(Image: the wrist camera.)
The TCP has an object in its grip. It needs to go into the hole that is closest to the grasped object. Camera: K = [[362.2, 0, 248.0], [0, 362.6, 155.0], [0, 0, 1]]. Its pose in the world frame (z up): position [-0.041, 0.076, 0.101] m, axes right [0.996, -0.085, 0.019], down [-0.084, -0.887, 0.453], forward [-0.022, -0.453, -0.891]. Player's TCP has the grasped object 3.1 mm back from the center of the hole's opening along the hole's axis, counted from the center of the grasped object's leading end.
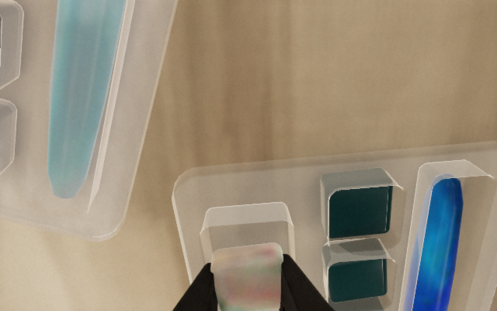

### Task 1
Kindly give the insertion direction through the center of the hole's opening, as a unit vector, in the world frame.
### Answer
[0.00, 0.00, -1.00]

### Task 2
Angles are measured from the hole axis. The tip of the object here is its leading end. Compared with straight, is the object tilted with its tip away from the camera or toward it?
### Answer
It's tilted with its tip away from the camera.

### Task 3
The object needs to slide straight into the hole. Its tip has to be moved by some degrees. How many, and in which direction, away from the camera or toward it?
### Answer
2.0 degrees, toward the camera.

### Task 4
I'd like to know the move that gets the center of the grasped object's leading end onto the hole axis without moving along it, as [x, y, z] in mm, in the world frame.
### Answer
[0.1, 0.3, 0.0]

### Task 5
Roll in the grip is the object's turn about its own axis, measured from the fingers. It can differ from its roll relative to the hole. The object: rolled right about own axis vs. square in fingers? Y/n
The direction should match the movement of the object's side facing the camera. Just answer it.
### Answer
No

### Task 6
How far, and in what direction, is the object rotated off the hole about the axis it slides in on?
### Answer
3.1 degrees counterclockwise

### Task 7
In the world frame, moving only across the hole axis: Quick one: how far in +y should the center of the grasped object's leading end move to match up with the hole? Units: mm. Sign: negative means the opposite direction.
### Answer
0

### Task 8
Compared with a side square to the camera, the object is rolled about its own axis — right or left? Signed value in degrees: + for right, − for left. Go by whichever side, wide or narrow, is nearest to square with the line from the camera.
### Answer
-6.9

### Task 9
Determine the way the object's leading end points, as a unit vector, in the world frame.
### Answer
[0.00, -0.04, -1.00]

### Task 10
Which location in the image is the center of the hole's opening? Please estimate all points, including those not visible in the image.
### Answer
(249, 258)

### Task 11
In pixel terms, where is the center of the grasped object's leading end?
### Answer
(249, 266)

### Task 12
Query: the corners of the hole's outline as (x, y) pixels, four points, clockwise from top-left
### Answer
(197, 228), (294, 220), (296, 286), (209, 292)

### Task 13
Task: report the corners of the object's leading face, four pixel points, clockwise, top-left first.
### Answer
(211, 247), (279, 238), (285, 285), (222, 292)

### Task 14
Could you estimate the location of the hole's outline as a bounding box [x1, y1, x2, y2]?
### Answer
[197, 220, 296, 292]

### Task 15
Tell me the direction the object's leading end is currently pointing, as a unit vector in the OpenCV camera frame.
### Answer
[-0.01, -0.42, 0.91]

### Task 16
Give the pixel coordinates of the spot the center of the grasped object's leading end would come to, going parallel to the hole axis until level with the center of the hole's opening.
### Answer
(249, 259)

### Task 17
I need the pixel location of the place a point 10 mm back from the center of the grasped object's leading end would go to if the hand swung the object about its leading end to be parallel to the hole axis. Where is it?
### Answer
(250, 292)

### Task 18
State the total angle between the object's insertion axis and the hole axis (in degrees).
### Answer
2.0°
